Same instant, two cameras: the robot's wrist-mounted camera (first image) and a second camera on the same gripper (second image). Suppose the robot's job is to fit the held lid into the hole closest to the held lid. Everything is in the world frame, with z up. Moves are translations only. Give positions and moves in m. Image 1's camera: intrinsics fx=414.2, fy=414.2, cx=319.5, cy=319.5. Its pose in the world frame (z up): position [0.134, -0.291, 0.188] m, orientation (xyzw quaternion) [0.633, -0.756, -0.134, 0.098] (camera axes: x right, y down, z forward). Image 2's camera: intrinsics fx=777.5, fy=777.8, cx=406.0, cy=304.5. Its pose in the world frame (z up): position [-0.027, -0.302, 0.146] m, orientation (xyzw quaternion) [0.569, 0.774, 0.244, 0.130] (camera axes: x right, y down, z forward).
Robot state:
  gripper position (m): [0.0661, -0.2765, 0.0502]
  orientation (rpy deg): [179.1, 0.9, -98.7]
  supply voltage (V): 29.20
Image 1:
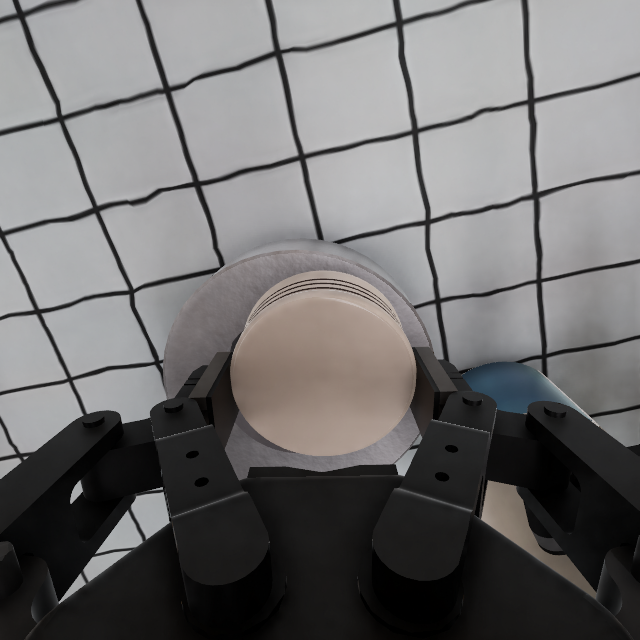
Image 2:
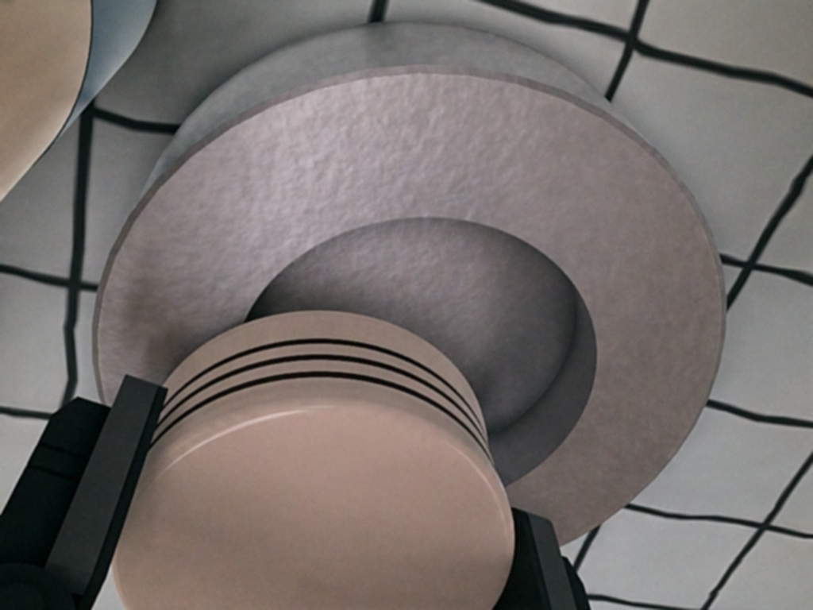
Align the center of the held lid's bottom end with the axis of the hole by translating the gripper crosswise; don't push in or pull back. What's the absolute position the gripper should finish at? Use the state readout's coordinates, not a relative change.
[0.0480, -0.2627, 0.0502]
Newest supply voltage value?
29.20 V
